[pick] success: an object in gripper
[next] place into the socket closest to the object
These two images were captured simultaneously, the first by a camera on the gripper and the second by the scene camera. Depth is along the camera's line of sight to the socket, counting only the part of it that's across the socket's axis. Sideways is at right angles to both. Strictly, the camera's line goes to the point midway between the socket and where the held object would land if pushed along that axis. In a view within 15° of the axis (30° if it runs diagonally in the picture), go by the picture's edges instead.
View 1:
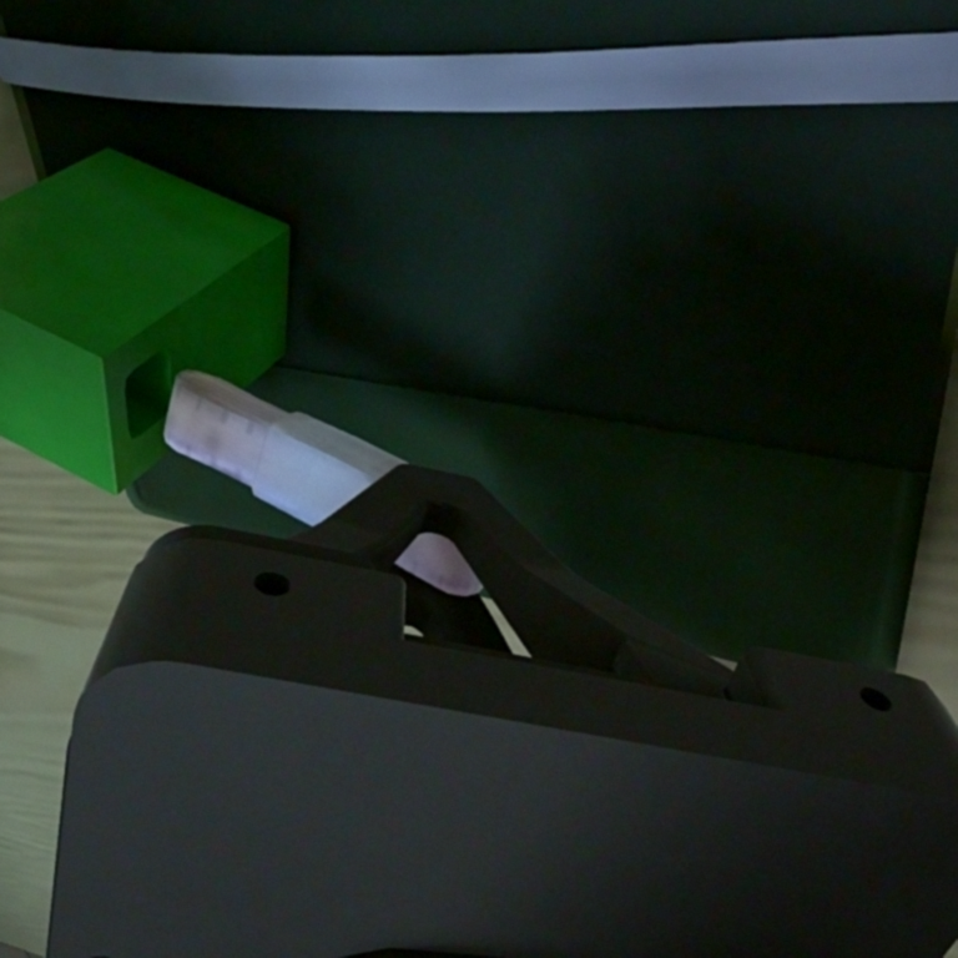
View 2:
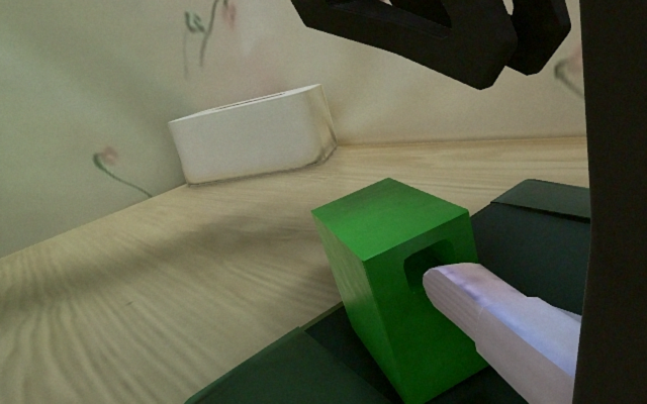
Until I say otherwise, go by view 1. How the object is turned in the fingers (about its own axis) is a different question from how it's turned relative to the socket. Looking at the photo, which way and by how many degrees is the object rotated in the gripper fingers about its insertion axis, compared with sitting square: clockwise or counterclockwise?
clockwise, 5°
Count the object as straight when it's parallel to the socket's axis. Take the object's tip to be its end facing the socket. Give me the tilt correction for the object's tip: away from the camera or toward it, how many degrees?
Away from the camera, 2°
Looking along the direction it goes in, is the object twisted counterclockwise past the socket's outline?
No.
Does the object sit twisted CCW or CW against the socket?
It sits twisted 19° CW.
